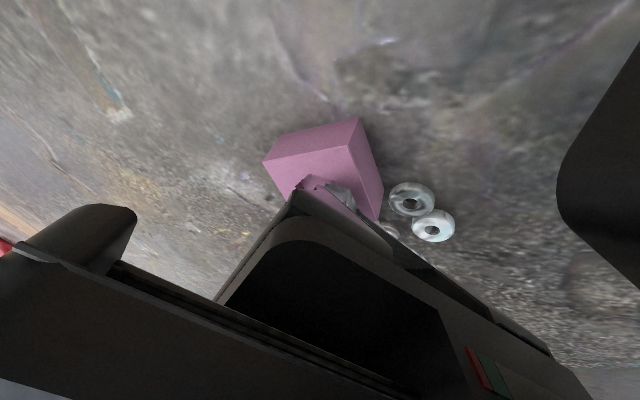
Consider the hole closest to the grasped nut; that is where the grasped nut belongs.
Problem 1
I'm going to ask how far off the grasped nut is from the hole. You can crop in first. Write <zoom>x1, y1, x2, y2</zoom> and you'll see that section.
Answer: <zoom>260, 110, 420, 270</zoom>
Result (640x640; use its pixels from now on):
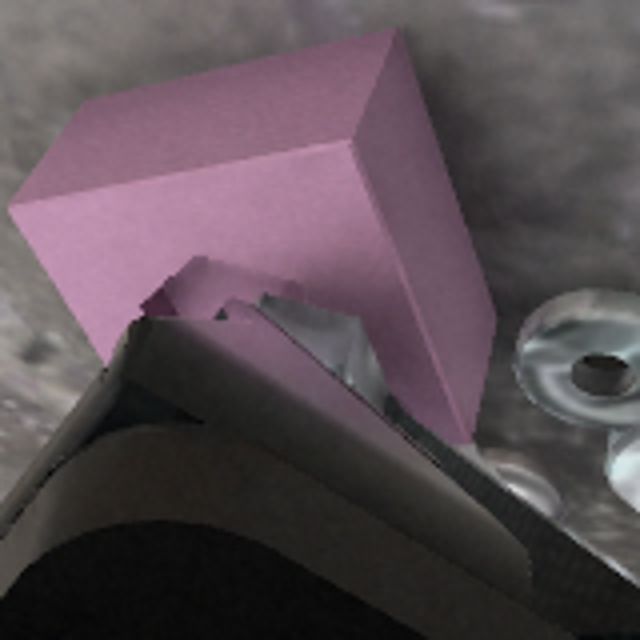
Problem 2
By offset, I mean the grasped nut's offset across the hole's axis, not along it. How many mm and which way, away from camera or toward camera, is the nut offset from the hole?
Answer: 2 mm toward the camera.
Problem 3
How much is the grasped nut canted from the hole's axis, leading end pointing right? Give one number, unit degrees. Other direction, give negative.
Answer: -1
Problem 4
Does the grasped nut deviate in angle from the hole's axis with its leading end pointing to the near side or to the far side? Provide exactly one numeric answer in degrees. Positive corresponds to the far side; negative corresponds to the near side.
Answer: +5
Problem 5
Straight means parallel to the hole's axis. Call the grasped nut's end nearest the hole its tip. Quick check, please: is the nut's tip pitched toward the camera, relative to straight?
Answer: No
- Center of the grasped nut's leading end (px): [299, 362]
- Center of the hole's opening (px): [238, 335]
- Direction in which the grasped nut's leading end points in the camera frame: [0.25, -0.64, 0.73]
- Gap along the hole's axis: 3 mm
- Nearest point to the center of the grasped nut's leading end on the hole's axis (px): [231, 350]
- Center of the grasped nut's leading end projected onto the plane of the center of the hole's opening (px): [305, 347]
